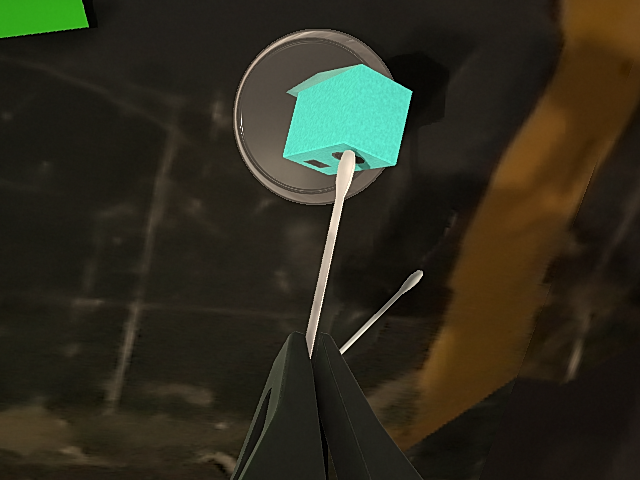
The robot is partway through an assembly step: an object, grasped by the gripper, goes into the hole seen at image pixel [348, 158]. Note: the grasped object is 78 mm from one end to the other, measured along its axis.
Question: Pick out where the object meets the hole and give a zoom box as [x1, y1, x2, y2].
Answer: [280, 110, 440, 270]
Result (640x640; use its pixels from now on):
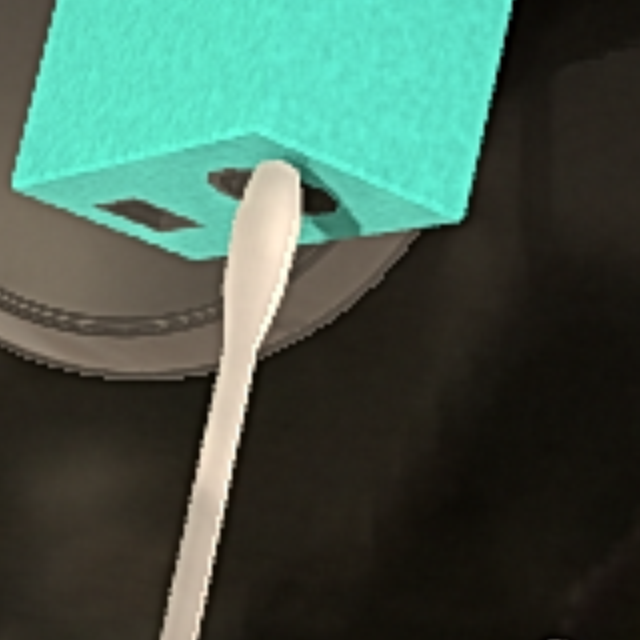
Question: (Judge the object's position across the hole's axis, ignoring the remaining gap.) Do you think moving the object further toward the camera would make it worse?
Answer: Yes
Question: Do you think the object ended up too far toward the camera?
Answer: Yes
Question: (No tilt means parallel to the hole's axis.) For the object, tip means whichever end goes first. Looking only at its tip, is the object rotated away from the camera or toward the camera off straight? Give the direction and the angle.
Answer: Away from the camera, 16°
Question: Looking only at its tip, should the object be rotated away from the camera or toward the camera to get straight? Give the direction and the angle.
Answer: Toward the camera, 16°
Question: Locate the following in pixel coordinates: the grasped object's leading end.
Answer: (280, 160)
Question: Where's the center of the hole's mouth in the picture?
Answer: (272, 192)
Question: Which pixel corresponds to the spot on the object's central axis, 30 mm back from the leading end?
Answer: (202, 530)
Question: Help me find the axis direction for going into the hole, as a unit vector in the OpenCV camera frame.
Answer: [0.23, -0.97, 0.11]
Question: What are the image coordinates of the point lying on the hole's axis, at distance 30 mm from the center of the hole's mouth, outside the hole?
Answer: (184, 564)
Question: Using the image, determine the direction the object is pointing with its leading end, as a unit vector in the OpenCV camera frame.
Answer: [0.20, -0.91, 0.37]
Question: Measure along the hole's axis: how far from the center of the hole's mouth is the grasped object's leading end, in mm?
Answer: 0.1 mm
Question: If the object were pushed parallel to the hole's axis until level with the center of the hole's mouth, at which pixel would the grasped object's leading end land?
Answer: (280, 158)
